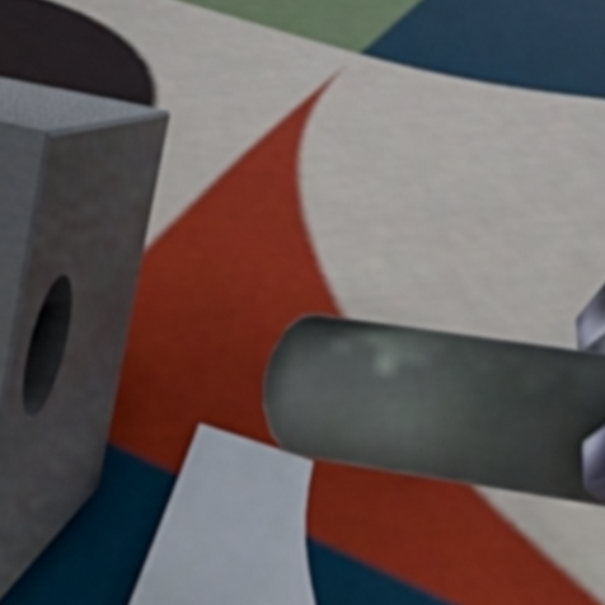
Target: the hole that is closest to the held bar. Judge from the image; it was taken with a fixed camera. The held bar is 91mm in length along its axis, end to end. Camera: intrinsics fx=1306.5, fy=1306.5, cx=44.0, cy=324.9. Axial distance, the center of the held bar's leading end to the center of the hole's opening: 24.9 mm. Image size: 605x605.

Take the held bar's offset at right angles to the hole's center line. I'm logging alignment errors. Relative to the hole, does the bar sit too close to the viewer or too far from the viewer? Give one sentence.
It sits too far from the viewer.
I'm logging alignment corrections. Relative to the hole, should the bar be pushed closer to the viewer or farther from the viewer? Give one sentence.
It should be pushed closer to the viewer.
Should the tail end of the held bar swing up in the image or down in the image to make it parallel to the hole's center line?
down
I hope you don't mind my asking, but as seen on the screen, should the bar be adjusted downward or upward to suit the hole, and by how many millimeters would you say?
Downward, 2.4 mm
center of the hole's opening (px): (48, 346)
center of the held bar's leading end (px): (264, 378)
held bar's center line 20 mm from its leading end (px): (449, 406)
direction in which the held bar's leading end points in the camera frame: [-0.95, -0.14, 0.26]
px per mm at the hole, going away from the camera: 2.2
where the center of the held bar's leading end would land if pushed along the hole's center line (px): (56, 327)
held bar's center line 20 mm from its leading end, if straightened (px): (445, 423)
